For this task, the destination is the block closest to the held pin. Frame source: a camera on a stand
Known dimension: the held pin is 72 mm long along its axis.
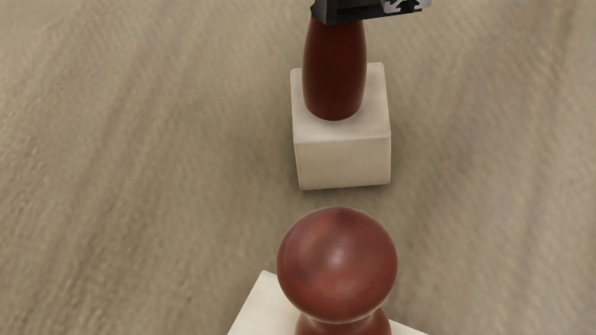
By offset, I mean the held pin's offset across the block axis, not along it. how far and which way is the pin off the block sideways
1.9 mm left
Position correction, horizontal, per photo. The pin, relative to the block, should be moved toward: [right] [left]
Right
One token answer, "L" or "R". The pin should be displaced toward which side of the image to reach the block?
R
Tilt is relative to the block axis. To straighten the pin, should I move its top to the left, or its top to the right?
Top to the left
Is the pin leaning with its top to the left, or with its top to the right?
Top to the right
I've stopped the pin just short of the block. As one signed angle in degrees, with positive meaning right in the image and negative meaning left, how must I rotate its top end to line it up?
-4°
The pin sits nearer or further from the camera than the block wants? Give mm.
Nearer, 0.8 mm.
